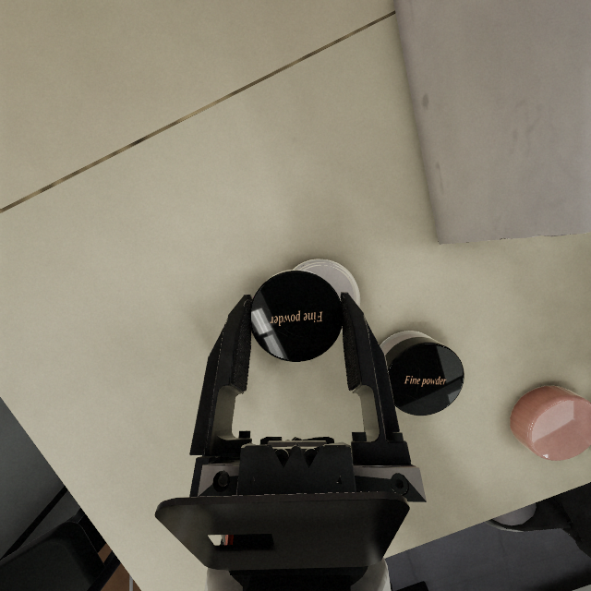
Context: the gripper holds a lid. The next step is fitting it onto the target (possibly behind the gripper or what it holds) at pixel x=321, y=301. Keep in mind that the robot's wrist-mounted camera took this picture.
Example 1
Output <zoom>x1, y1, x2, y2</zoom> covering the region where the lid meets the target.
<zoom>190, 180, 440, 430</zoom>
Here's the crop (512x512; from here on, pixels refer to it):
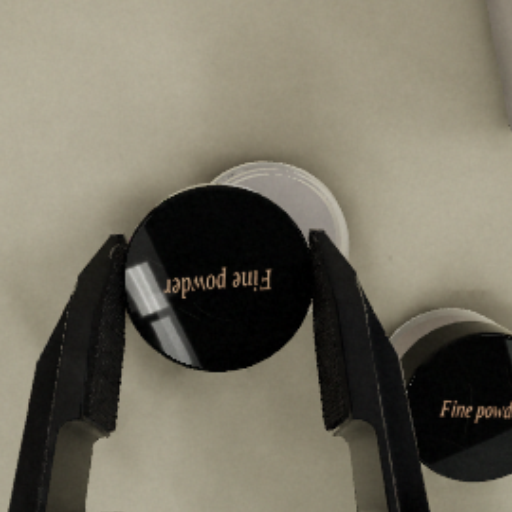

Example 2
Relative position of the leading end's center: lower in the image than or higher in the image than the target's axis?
Lower

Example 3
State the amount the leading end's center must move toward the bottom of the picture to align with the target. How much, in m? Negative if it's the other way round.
-0.006

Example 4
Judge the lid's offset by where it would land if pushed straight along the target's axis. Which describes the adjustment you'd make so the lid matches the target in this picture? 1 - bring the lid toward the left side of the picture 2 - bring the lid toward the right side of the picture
2

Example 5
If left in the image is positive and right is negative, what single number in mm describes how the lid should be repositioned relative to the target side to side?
-16 mm

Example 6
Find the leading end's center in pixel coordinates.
x=217, y=272

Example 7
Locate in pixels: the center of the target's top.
x=270, y=249

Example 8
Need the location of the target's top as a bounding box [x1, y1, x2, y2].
[191, 169, 349, 324]

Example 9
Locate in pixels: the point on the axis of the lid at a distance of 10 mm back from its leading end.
x=217, y=280

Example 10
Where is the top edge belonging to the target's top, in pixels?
x=272, y=168

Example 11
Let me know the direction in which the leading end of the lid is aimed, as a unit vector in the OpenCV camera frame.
[-0.01, -0.16, 0.99]

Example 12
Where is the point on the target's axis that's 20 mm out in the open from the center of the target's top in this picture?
x=280, y=264

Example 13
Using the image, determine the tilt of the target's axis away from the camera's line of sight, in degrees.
13.6 deg

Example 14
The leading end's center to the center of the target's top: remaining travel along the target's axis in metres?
Unclear from nearly end-on: probably 0.000 to 0.008 m. A side view would settle it.

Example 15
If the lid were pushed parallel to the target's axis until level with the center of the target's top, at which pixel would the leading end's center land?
x=216, y=267
